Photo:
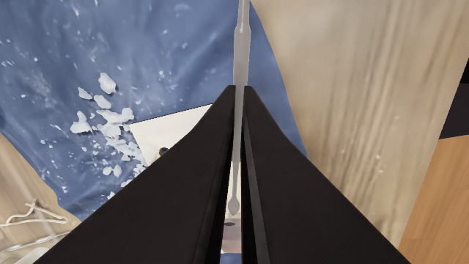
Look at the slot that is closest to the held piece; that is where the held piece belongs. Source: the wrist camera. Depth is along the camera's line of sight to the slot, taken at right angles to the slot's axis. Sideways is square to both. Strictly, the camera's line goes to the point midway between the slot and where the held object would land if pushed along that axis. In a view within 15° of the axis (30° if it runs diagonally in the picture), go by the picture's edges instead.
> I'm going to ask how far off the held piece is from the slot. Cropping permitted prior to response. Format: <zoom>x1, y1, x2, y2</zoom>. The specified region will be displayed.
<zoom>190, 160, 290, 260</zoom>
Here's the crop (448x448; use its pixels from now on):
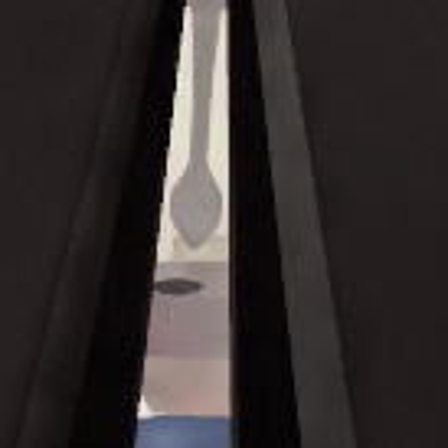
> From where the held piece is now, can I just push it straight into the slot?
No. Swing the held piece's rear end 13° to the left and 4° toward the viewer, pivoting on its leading end. Move the held piece 4 mm to the left and 2 mm toward the viewer. Then guide it straight in.
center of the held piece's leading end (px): (193, 250)
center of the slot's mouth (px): (176, 286)
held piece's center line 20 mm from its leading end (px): (198, 165)
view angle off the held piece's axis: 31°
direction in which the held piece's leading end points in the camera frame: [-0.03, 0.85, 0.53]
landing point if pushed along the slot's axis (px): (196, 259)
